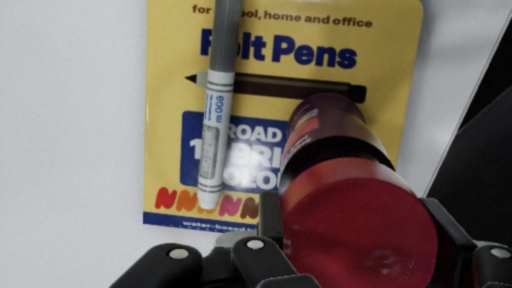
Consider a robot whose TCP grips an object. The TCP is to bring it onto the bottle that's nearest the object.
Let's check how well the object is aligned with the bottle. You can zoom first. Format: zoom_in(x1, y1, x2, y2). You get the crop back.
zoom_in(250, 48, 490, 288)
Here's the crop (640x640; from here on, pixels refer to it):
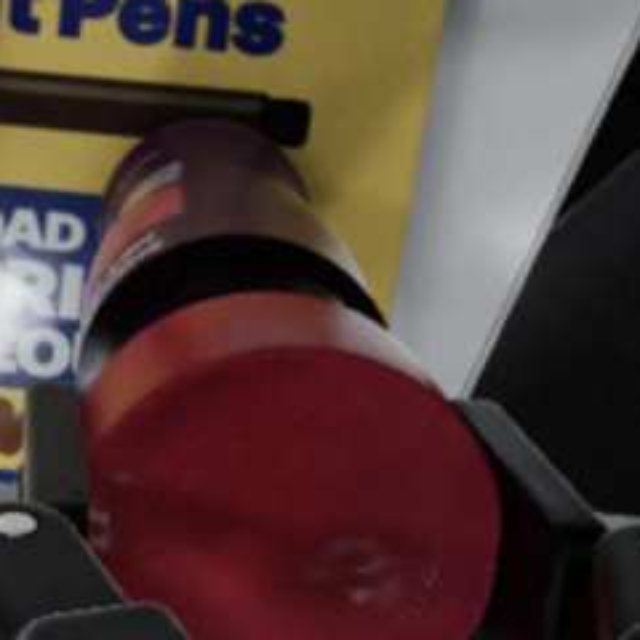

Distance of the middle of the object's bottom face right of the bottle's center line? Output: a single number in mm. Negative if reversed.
1

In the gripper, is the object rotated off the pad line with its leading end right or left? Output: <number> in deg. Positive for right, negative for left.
1

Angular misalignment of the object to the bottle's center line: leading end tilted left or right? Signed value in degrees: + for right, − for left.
-4

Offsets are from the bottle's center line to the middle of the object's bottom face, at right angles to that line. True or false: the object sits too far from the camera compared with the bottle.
False

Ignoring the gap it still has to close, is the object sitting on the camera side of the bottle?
Yes
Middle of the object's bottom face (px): [257, 476]
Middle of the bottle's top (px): [241, 417]
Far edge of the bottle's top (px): [265, 544]
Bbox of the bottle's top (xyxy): [98, 283, 386, 544]
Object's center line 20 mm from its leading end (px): [284, 554]
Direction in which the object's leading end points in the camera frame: [0.03, -0.27, 0.96]
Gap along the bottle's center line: 25 mm
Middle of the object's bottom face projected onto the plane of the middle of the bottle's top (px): [241, 396]
